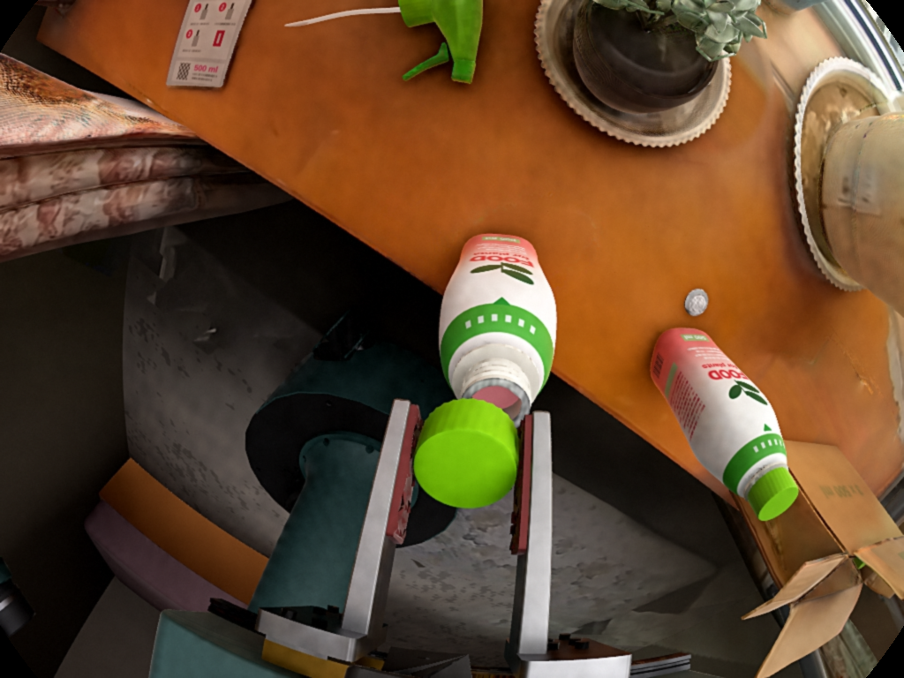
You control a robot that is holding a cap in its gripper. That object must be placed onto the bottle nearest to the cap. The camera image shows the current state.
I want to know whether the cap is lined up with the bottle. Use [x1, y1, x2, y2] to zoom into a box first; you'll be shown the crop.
[340, 310, 530, 500]
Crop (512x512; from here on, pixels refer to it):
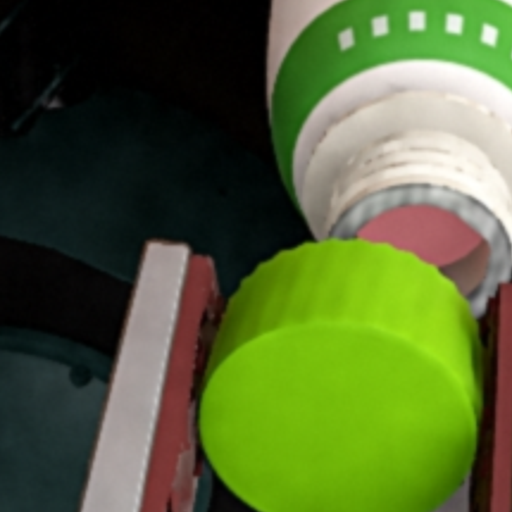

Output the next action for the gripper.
Swing the cap's tail end 7.7 degrees to the far side, pivoting on its leading end. Shift the cap 7.7 mm right and 1.4 mm to the near side. Then slide it straight on.
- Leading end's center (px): [349, 353]
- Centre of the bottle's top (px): [418, 263]
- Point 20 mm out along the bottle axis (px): [414, 366]

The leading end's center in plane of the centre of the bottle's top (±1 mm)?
No
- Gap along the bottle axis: 17.2 mm
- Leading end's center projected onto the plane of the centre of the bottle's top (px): [360, 267]
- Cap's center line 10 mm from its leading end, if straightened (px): [342, 413]
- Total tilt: 7.8 degrees
